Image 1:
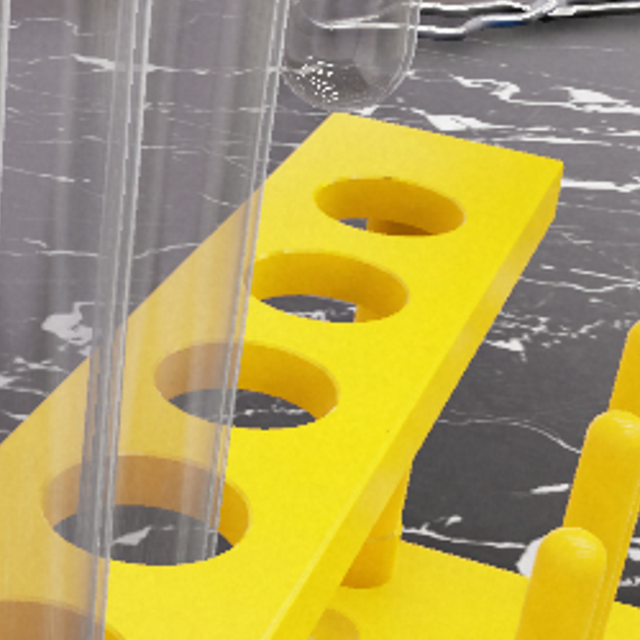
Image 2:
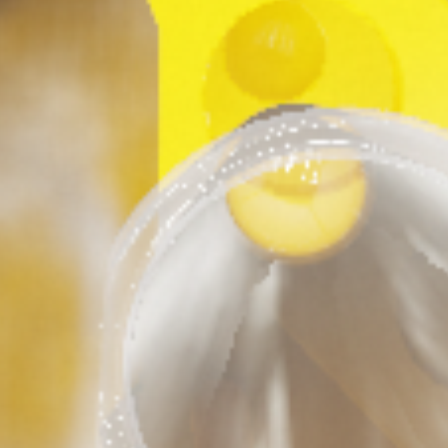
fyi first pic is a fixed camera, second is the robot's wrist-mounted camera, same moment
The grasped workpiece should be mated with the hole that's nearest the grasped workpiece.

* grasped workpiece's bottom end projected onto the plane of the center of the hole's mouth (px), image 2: (279, 143)
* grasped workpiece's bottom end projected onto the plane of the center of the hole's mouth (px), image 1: (295, 386)
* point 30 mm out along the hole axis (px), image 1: (278, 141)
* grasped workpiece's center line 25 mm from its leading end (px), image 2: (297, 193)
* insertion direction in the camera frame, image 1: [-0.09, 0.83, 0.55]
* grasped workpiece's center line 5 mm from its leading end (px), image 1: (342, 62)
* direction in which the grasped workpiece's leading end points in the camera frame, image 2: [0.05, -0.05, 1.00]
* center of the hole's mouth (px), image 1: (246, 382)
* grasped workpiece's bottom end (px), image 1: (337, 106)

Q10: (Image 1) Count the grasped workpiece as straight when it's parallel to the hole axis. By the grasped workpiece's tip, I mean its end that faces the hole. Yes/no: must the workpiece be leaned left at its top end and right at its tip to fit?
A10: no

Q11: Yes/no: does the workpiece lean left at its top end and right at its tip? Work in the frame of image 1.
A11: yes
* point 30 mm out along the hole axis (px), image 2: (318, 121)

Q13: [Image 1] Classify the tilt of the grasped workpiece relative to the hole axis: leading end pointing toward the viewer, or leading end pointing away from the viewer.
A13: away
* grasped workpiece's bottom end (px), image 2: (294, 181)
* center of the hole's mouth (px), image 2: (302, 95)
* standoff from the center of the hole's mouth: 34.5 mm
